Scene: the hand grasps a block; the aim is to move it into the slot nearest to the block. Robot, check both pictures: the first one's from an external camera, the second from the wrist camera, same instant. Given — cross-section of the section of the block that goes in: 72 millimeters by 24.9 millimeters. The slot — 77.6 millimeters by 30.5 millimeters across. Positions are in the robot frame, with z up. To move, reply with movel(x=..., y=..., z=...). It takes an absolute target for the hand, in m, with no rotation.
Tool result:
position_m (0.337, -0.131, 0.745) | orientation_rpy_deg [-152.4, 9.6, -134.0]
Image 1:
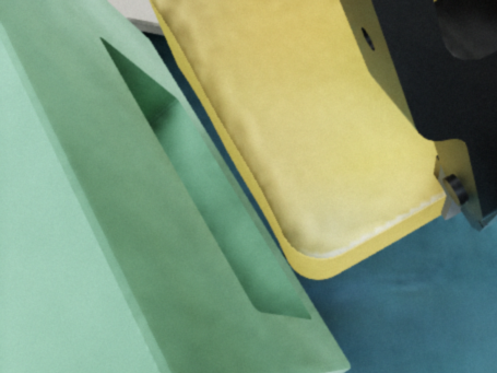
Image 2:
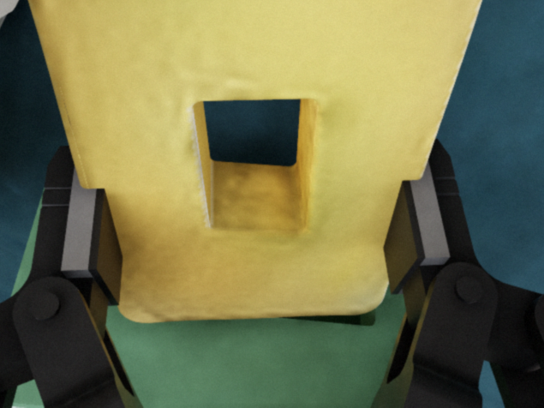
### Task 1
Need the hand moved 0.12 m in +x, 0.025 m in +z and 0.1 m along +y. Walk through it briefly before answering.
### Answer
Now at (0.337, -0.131, 0.745)
Move by (0.120, 0.100, 0.025)
x: 0.337 + 0.120 = 0.457
y: -0.131 + 0.100 = -0.031
z: 0.745 + 0.025 = 0.770
Answer: movel(x=0.457, y=-0.031, z=0.770)

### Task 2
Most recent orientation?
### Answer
[-152.4, 9.6, -134.0]
